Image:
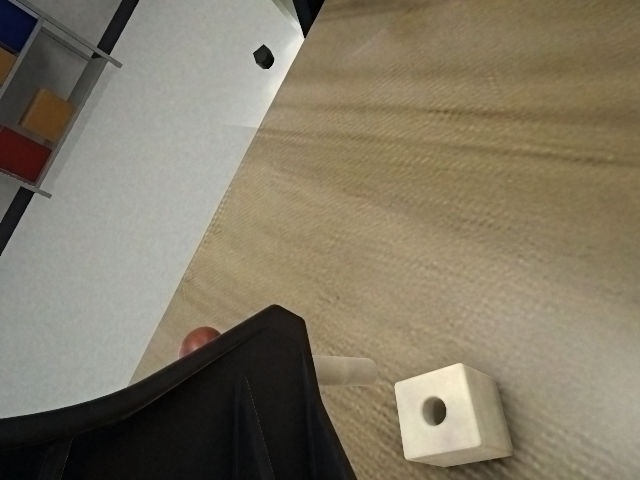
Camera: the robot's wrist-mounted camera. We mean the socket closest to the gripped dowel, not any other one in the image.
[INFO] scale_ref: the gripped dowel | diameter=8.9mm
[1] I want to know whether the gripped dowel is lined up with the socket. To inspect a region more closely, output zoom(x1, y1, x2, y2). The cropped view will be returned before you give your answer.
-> zoom(260, 270, 470, 480)
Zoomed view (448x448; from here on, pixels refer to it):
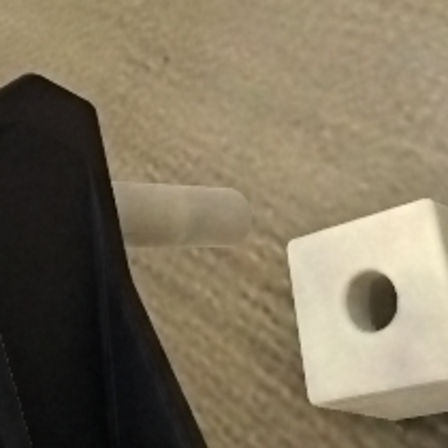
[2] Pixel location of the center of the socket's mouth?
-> [368, 300]
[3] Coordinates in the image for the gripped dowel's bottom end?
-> [229, 217]
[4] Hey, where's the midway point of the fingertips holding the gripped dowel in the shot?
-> [29, 109]
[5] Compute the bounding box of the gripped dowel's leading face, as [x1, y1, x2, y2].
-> [206, 188, 252, 247]
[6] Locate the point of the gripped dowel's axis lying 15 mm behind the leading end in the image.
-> [168, 216]
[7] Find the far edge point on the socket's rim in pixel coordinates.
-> [343, 291]
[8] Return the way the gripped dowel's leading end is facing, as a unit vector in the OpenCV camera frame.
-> [0.65, 0.20, 0.73]
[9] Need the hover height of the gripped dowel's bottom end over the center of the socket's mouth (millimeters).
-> 33.2
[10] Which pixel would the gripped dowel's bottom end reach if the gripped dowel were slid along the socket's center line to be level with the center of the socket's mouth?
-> [341, 257]
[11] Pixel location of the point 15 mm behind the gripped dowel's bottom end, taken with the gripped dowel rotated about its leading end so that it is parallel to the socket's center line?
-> [167, 195]
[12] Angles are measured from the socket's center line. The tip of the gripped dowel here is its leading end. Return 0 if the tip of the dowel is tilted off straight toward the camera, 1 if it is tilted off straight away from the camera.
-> 1
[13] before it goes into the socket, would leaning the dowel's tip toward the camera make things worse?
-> no
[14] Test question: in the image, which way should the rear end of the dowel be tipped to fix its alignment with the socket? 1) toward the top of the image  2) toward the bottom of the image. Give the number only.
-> 1
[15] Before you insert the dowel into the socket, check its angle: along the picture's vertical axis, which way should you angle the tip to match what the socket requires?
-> Down
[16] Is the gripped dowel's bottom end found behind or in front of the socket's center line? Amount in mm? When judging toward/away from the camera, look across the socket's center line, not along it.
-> 7.2 mm behind
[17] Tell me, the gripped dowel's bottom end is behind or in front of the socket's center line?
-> behind
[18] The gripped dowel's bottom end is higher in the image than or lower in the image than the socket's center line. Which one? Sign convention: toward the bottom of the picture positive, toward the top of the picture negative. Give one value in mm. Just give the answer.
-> -5.3
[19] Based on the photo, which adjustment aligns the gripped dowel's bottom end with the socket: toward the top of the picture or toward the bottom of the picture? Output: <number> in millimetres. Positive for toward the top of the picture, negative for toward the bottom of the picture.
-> -5.3
